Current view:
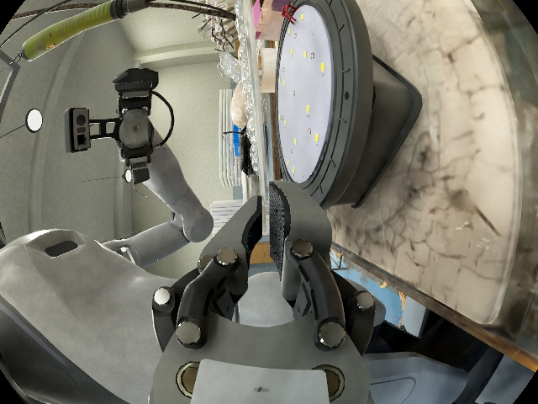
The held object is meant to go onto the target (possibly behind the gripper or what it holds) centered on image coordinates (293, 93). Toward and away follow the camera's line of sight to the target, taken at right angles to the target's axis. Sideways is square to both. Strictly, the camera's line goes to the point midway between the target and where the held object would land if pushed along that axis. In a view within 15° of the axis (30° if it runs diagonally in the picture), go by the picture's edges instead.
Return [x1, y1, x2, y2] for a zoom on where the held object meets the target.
[110, 0, 400, 290]
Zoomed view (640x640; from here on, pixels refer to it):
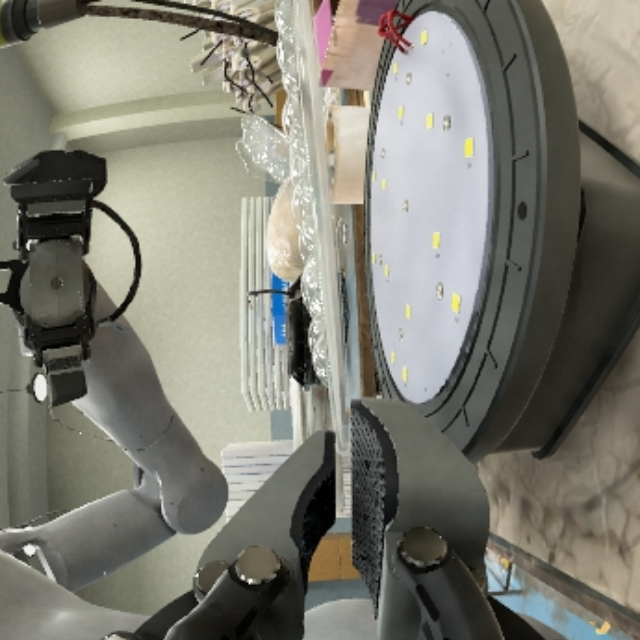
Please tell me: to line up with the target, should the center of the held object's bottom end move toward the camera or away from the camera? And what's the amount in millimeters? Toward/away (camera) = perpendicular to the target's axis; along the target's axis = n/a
Can't tell exactly from this view: somewhere between 2.0 mm toward and 10.0 mm away. I'd look again from closer, or from another side.
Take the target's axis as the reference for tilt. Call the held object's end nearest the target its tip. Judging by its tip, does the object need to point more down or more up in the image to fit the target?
down
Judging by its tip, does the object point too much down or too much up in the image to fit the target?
up
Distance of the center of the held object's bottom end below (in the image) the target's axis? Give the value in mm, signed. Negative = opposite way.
-8.3
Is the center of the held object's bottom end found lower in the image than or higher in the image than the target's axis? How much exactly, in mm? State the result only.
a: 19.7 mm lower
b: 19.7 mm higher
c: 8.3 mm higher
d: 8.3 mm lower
c
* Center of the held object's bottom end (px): [317, 183]
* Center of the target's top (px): [404, 206]
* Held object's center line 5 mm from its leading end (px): [303, 184]
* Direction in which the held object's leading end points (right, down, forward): [0.99, -0.12, 0.03]
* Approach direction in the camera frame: [0.99, -0.06, 0.13]
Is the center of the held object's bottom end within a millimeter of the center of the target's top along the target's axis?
No
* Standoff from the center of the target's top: 33.9 mm
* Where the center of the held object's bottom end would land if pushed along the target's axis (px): [407, 185]
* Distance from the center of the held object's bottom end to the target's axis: 8.8 mm
